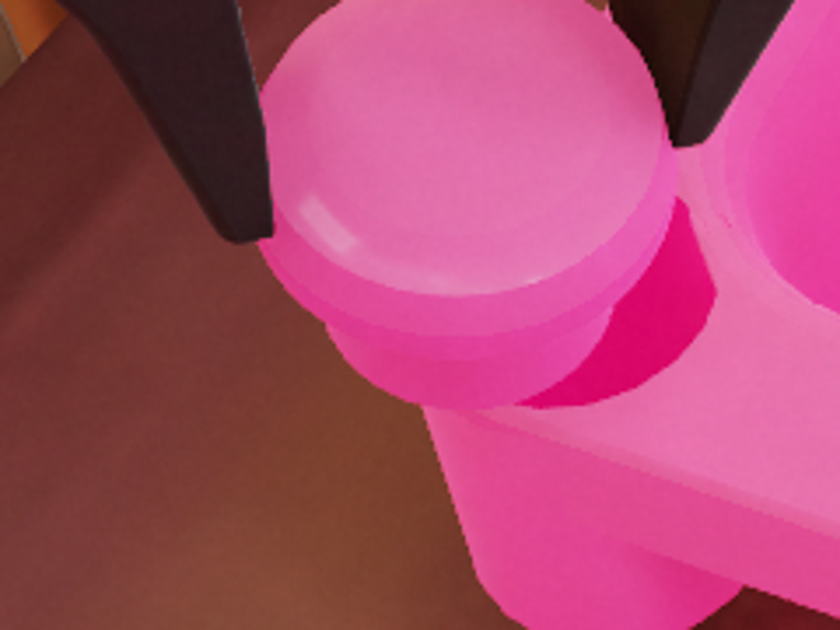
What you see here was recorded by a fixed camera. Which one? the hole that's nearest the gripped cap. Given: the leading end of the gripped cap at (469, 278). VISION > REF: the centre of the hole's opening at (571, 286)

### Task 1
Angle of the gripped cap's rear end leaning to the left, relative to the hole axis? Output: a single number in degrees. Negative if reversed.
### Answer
-7
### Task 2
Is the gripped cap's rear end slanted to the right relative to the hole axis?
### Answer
Yes
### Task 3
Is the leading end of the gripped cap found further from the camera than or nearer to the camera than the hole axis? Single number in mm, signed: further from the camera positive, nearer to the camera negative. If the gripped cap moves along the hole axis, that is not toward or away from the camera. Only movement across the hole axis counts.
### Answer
-4.4
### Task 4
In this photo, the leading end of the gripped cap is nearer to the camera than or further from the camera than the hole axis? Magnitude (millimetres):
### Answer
Nearer, 4.4 mm
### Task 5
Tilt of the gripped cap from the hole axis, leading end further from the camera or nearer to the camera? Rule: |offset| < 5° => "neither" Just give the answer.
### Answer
Further
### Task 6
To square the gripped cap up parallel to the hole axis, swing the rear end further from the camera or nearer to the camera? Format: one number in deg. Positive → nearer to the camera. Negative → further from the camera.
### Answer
-11
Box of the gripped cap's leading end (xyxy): [318, 156, 617, 410]
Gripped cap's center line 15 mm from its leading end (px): (463, 165)
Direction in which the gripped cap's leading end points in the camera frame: [-0.08, 0.60, 0.80]
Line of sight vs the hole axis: 41°
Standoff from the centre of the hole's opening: 9.0 mm
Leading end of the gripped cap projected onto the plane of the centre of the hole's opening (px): (490, 353)
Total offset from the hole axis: 8.6 mm
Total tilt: 13°
